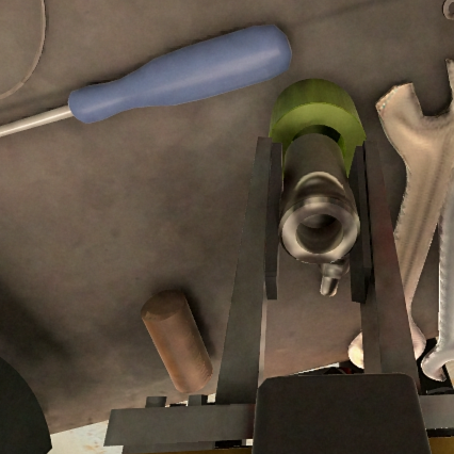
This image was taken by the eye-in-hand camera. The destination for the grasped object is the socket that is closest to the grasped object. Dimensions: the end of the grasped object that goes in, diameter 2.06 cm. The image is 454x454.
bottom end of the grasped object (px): x=313, y=160
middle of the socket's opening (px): x=318, y=150
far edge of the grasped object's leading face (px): x=316, y=185
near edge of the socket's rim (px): x=315, y=124
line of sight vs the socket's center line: 25°
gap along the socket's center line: 14.5 mm
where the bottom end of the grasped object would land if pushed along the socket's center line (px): x=312, y=143
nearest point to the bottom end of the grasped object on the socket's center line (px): x=320, y=168
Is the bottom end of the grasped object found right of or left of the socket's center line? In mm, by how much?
left, 1.9 mm
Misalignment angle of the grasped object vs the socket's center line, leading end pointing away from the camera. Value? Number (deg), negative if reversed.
1
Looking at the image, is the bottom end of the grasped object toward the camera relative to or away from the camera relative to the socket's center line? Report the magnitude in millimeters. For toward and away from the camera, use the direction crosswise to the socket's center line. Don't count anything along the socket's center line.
toward, 3.3 mm
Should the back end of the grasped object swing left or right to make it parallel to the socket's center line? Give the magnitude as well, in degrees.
0°
